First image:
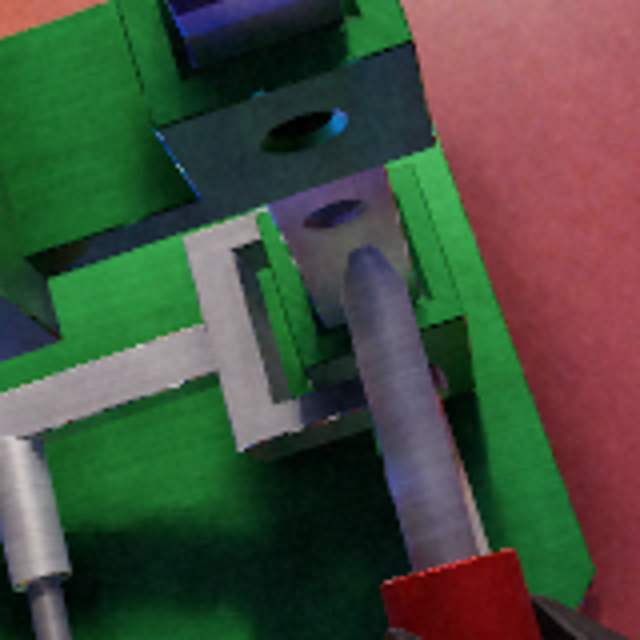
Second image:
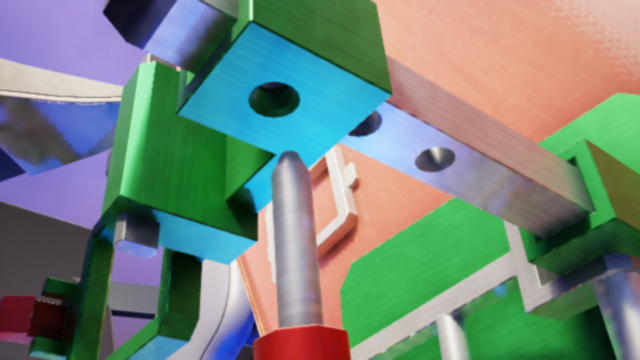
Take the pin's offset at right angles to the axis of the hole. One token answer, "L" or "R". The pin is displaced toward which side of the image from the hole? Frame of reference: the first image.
R
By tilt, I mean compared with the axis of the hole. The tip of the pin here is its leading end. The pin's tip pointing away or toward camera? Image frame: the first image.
toward
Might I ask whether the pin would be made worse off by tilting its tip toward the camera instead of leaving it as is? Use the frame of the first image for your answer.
Yes
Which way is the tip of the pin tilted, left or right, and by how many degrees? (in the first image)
Right, 3 degrees
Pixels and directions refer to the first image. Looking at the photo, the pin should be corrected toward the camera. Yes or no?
Yes
